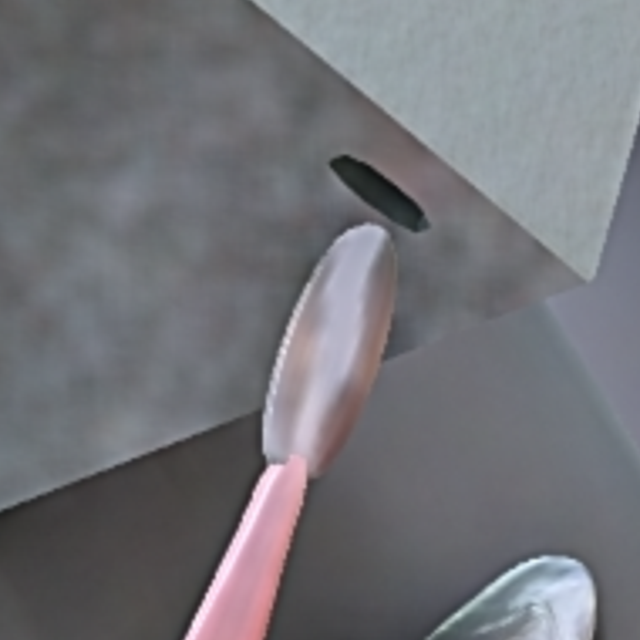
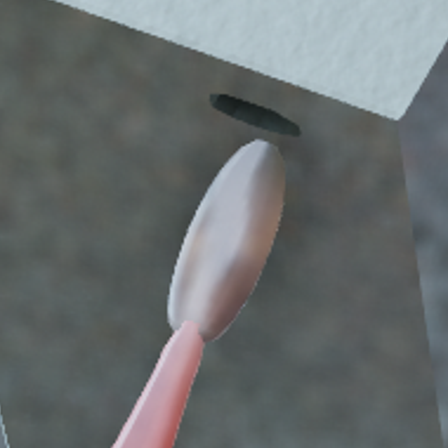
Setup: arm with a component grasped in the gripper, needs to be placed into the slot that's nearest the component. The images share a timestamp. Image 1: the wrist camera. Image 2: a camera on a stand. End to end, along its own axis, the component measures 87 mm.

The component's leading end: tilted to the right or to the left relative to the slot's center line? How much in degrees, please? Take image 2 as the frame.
8° left

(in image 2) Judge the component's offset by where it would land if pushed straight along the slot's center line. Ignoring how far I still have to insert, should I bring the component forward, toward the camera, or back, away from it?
I should bring it forward.

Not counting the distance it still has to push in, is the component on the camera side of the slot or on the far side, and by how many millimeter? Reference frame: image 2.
On the far side, 0.8 mm.

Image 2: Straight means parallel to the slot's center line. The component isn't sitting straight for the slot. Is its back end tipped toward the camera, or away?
Away
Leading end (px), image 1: (375,231)
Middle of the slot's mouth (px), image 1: (380,194)
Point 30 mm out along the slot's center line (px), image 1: (226,619)
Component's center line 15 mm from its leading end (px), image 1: (295,449)
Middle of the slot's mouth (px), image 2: (254,115)
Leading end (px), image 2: (266,146)
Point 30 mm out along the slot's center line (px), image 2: (68,423)
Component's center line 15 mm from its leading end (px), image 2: (196,319)
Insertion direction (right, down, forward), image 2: [0.45, -0.75, 0.49]
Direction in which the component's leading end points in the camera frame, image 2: [0.35, -0.86, 0.38]
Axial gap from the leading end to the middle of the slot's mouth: 1.3 mm
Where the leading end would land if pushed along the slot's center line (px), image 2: (274,133)
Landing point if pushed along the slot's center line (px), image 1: (381,215)
